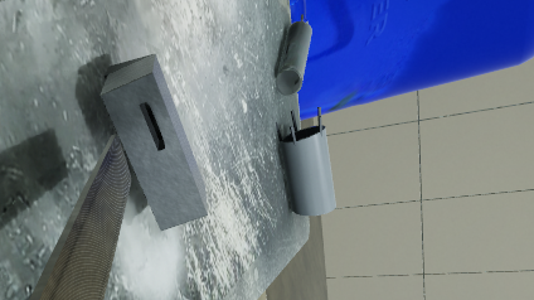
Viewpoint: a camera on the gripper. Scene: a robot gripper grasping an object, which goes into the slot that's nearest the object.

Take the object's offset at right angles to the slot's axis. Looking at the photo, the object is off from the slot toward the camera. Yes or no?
No

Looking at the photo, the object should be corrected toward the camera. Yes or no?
Yes

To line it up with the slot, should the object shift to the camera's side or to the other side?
the camera's side

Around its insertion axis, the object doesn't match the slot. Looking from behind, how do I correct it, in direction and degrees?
Counter-clockwise by 6°

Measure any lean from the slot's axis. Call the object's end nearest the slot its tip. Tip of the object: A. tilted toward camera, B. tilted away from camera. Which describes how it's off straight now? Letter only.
B

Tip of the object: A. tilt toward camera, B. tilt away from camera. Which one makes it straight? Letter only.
A

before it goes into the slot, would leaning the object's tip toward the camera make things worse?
no

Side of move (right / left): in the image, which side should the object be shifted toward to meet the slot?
Right

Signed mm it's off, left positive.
9 mm

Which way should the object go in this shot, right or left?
It should go right.

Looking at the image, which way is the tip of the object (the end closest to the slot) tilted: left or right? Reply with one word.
right

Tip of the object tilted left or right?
Right

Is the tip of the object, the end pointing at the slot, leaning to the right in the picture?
Yes
